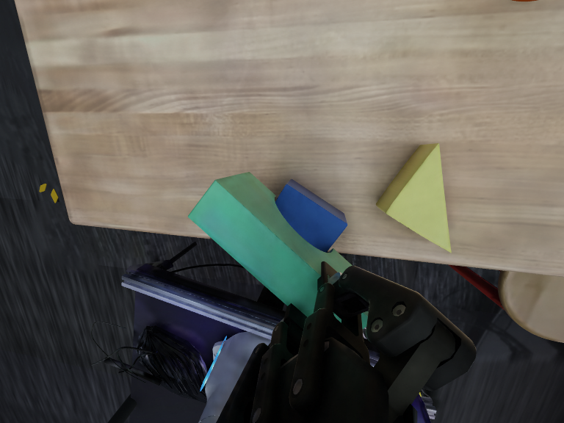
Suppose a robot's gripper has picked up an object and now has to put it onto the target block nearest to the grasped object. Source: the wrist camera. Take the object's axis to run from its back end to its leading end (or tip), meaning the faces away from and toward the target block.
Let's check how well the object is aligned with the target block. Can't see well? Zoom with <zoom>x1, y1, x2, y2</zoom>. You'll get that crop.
<zoom>180, 140, 400, 360</zoom>
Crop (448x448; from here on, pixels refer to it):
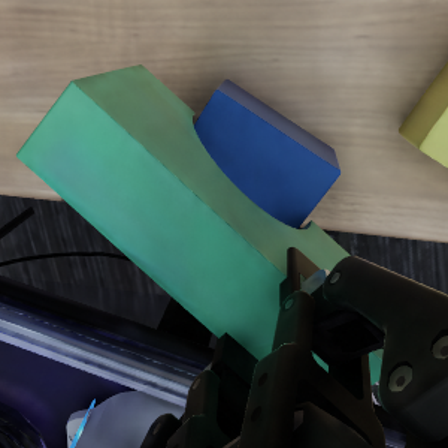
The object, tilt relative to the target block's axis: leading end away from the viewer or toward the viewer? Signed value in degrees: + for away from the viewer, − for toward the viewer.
+1
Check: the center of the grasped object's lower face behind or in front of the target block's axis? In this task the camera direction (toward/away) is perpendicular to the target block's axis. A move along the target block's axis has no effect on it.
behind
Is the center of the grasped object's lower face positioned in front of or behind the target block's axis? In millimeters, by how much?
behind, 1.4 mm
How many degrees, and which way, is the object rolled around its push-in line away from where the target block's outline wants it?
9° clockwise.
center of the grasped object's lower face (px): (229, 190)
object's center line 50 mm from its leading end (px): (212, 232)
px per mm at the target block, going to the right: 1.9
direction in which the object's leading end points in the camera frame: [0.18, -0.25, 0.95]
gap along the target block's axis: 3.2 mm
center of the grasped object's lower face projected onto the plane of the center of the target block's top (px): (230, 187)
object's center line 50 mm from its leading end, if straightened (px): (212, 234)
